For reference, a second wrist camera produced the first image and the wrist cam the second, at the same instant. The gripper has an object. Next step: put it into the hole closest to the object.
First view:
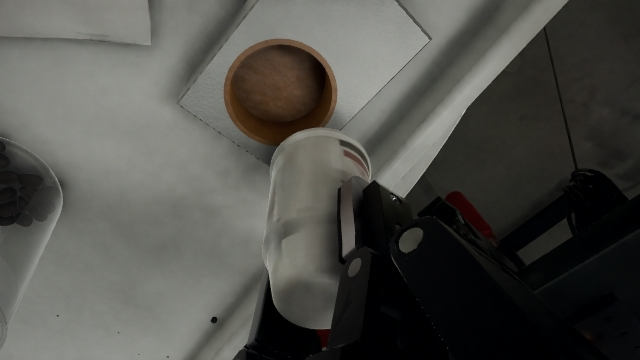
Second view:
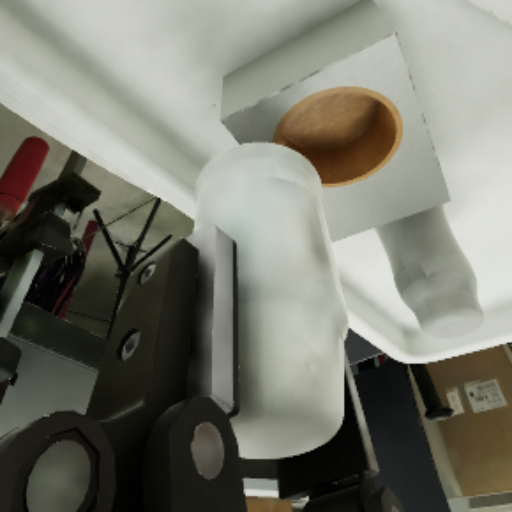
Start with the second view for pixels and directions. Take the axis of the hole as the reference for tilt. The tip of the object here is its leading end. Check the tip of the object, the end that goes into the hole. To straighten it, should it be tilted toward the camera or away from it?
Toward the camera
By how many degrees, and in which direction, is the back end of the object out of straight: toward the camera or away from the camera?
7°, toward the camera
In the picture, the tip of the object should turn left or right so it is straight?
right
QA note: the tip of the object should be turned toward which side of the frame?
Right
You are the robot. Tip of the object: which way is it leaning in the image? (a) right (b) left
b
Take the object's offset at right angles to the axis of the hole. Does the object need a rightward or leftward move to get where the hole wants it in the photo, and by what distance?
Rightward, 31.2 mm
